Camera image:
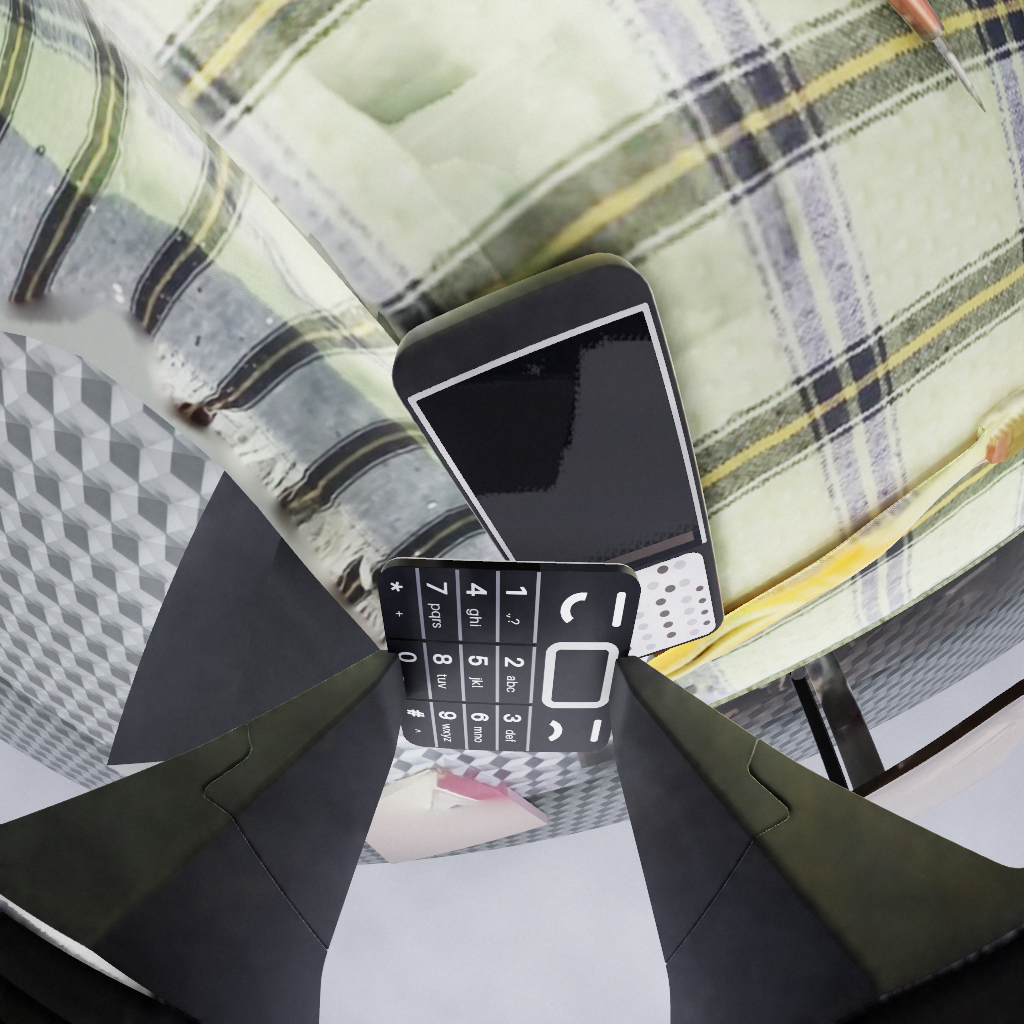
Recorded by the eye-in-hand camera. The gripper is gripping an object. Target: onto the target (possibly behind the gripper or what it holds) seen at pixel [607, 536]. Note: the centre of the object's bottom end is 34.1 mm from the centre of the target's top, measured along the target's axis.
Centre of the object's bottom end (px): (507, 665)
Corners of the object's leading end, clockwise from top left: (378, 555), (641, 562), (604, 741), (407, 735)
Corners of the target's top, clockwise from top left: (373, 363), (642, 251), (728, 630), (582, 678)
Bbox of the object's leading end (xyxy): [378, 555, 641, 741]
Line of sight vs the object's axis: 45 degrees
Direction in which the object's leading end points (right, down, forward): [0.02, -0.47, 0.88]
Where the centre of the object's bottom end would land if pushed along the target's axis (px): (496, 534)
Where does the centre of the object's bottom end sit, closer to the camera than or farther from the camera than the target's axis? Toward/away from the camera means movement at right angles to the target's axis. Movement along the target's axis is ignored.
Closer
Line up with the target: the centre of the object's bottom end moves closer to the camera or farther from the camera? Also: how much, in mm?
Farther, 7 mm
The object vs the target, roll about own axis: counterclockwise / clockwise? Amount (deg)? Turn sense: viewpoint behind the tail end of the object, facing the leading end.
Clockwise, 25 degrees
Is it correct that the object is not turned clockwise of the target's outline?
No
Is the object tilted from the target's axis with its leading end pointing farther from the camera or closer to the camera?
Farther
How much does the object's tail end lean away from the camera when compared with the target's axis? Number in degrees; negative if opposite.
-15
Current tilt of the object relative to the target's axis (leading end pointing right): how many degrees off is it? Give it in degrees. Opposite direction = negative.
3
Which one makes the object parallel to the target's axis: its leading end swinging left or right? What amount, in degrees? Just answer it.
Left, 3 degrees
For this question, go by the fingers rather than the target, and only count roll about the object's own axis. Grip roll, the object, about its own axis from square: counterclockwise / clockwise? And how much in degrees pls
Clockwise, 1 degree
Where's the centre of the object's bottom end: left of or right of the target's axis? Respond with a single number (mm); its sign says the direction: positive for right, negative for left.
-25
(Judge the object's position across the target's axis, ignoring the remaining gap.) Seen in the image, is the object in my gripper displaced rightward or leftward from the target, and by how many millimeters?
Leftward, 25 mm
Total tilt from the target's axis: 15 degrees
